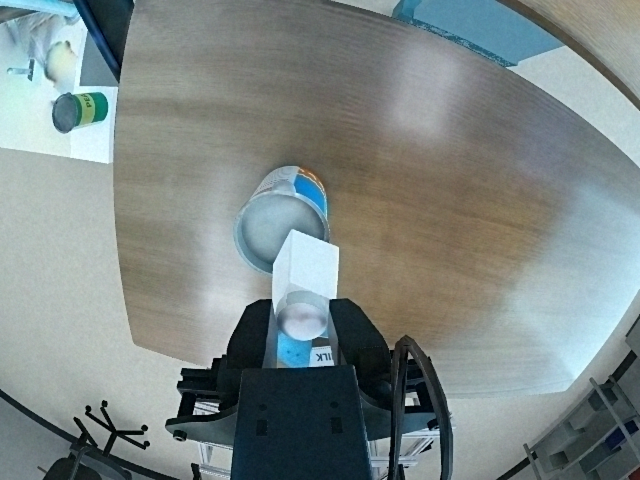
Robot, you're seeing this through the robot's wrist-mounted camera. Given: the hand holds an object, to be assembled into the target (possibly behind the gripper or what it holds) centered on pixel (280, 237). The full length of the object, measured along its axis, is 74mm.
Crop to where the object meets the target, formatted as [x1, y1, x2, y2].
[150, 140, 370, 360]
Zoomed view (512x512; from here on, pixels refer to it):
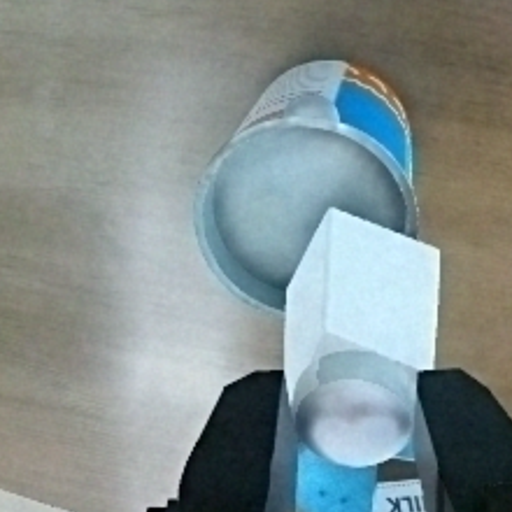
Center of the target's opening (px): x=304, y=226
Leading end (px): x=363, y=271
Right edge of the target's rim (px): x=406, y=244
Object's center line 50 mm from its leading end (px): x=354, y=371
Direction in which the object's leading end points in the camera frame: [0.00, -0.42, 0.91]
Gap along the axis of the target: 1.5 mm
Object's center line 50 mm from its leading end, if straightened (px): x=354, y=372
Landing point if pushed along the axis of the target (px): x=363, y=269

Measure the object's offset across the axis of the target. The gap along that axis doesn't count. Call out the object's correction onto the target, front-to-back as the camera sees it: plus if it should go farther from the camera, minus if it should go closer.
-10.5 mm

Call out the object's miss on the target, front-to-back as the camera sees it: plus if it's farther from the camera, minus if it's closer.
+10.5 mm

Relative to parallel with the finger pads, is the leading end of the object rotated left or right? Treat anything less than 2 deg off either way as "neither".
Right

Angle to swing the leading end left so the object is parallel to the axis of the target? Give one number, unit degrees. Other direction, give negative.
0

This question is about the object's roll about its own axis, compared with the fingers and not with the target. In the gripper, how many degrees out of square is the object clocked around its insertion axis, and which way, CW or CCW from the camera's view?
27° CW

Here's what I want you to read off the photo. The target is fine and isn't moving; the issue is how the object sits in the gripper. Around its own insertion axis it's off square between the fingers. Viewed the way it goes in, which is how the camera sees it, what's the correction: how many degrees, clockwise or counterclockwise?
27 degrees counterclockwise

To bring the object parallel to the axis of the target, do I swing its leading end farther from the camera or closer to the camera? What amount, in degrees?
Closer, 1 deg
